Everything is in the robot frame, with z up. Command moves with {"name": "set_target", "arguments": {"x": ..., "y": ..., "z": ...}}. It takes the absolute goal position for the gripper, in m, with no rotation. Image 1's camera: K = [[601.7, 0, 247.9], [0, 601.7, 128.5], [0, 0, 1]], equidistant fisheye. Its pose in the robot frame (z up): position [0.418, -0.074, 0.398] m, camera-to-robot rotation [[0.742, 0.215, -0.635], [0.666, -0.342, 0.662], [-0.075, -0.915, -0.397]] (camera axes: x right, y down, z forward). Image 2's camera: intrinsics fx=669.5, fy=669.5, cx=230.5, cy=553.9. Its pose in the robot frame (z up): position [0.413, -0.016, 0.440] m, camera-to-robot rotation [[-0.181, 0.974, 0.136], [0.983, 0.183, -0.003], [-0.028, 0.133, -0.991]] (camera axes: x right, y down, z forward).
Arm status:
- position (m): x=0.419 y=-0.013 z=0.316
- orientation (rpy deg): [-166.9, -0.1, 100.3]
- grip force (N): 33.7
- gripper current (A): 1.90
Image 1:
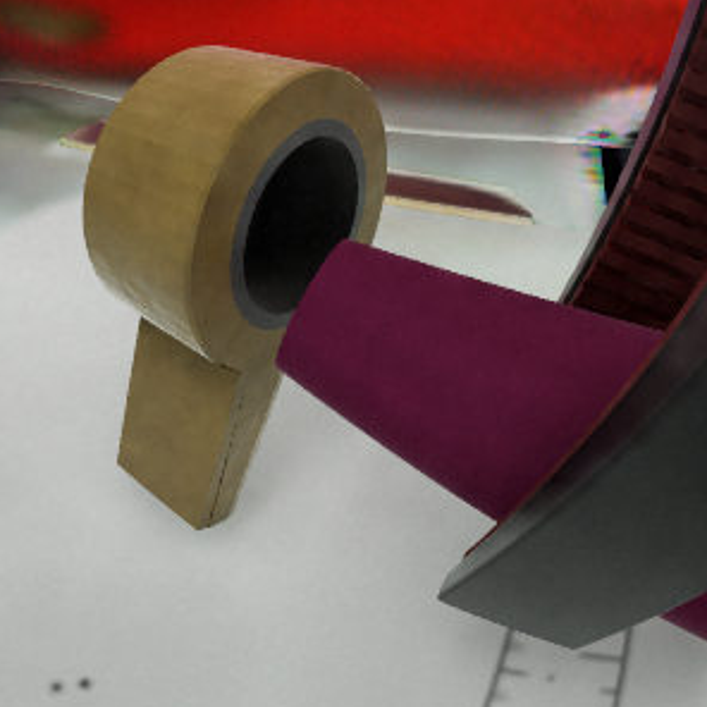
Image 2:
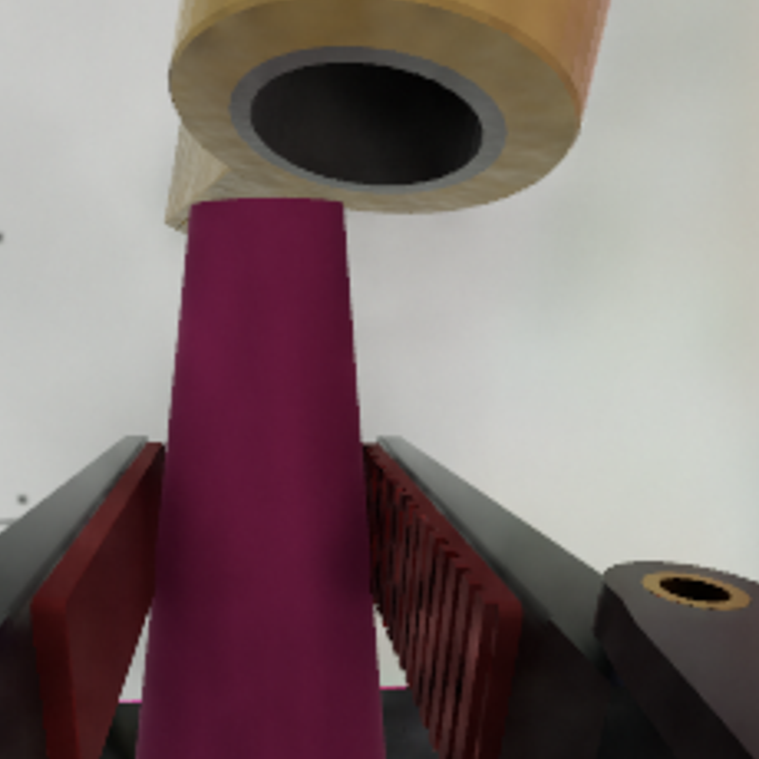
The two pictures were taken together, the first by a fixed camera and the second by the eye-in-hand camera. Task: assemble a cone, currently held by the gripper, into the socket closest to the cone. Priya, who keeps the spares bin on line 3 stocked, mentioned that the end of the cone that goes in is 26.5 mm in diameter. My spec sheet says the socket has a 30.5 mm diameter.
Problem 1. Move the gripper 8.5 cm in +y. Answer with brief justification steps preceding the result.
Now at x=0.419 y=-0.013 z=0.316
Move by x=0.000 y=0.085 z=0.000
x: 0.419 + 0.000 = 0.419
y: -0.013 + 0.085 = 0.072
z: 0.316 + 0.000 = 0.316
Final answer: {"name": "set_target", "arguments": {"x": 0.419, "y": 0.072, "z": 0.316}}
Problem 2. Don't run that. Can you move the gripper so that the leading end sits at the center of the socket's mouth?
{"name": "set_target", "arguments": {"x": 0.410, "y": -0.002, "z": 0.320}}
